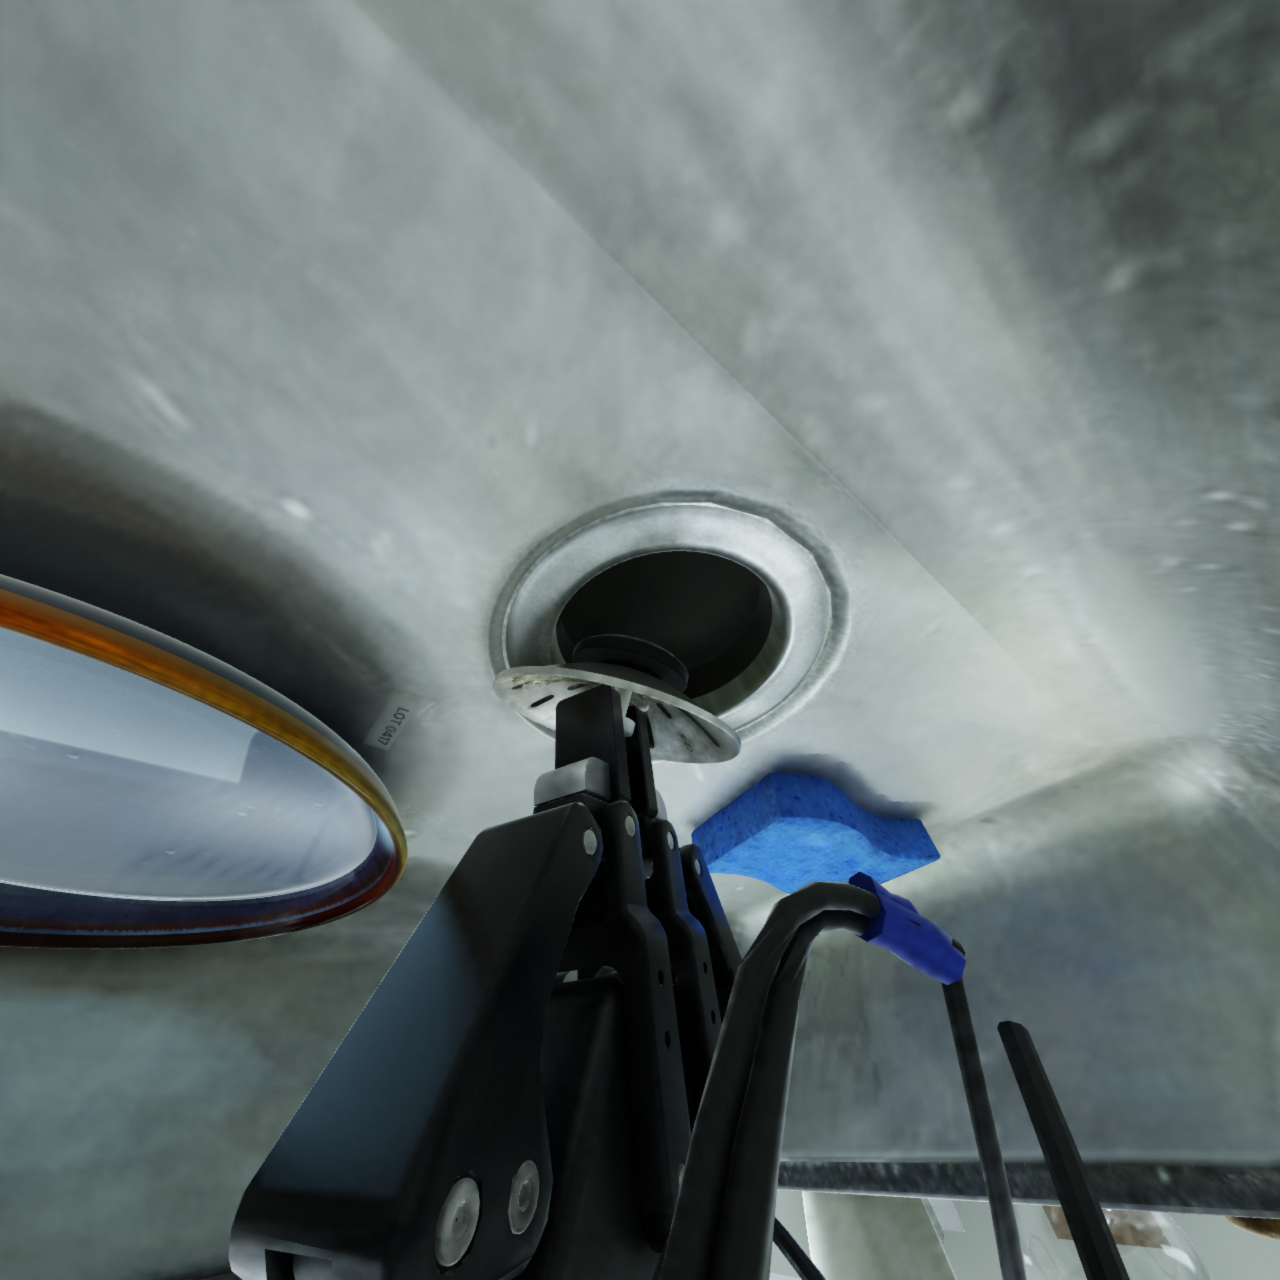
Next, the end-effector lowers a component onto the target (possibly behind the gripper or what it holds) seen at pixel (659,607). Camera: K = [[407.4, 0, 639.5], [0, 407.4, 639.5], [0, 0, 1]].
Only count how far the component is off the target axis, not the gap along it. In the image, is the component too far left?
Yes

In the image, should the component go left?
No

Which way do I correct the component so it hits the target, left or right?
right

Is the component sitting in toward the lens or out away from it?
in

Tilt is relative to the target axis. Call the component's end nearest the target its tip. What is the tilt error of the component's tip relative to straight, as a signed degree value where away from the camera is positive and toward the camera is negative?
-20°

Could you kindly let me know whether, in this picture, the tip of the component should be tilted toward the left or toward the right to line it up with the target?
The tip should be tilted toward the left.
